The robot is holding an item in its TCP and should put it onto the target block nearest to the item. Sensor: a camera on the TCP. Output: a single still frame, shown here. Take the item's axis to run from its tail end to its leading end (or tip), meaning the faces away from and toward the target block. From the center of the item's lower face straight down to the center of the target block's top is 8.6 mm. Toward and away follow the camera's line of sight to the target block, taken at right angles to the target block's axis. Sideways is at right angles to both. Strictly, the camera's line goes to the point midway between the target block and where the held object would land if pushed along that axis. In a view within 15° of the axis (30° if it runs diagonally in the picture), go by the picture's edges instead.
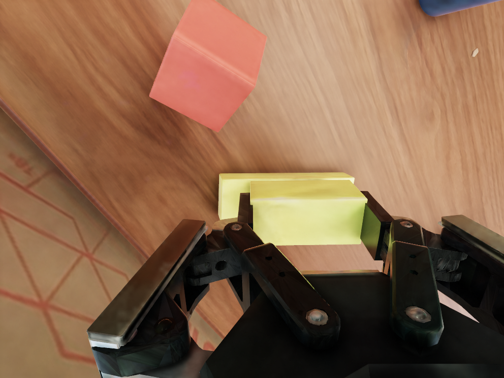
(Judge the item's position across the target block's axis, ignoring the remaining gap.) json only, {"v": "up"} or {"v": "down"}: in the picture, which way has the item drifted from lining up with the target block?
{"v": "up"}

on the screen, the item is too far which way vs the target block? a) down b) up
b

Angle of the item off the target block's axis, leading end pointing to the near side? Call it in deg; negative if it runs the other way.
-7.9

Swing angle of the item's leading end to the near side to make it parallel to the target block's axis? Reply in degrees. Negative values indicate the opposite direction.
7.9

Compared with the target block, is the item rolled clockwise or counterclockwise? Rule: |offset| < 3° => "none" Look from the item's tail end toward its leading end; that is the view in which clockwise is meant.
counterclockwise

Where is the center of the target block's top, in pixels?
(290, 200)

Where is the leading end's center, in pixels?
(298, 200)

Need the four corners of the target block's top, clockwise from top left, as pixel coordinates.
(222, 179), (355, 177), (347, 217), (220, 224)

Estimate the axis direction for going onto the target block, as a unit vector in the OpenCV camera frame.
[-0.24, -0.34, 0.91]

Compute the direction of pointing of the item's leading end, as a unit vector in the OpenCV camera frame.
[0.00, -0.39, 0.92]

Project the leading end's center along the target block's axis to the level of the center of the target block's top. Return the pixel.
(293, 195)

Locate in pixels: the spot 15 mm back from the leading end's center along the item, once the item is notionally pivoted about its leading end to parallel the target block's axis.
(309, 210)
